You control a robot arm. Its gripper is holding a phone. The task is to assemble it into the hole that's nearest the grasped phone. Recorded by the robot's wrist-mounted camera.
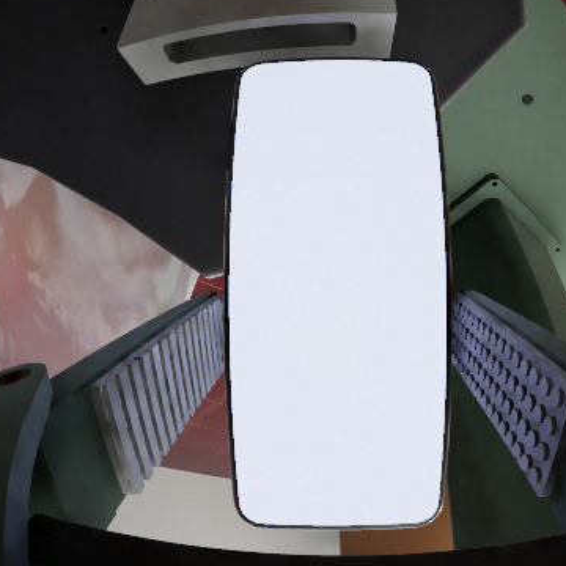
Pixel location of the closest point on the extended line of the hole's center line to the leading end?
[253, 66]

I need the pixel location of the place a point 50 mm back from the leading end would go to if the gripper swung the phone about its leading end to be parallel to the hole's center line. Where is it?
[337, 179]

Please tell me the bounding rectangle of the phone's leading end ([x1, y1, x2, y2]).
[251, 54, 419, 71]

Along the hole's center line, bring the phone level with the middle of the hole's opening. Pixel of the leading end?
[335, 35]

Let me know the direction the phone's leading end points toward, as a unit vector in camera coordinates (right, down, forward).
[-0.01, -1.00, -0.07]

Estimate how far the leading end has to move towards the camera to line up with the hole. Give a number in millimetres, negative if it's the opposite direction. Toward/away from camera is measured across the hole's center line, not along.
-3.7

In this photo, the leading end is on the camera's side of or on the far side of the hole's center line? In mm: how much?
camera's side, 3.7 mm

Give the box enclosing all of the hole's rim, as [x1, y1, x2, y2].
[160, 22, 356, 65]

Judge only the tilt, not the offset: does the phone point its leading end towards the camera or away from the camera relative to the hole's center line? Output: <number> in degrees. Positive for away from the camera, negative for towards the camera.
-3

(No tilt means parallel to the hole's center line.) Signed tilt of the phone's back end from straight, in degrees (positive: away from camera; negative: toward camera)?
+3°

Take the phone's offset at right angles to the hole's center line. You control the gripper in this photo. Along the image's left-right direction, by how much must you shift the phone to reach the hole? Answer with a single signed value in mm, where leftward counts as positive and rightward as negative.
+29.2 mm

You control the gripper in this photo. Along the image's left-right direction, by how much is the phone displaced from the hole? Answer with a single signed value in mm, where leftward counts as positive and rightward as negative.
-29.2 mm

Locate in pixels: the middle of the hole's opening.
[256, 39]

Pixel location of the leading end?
[335, 61]
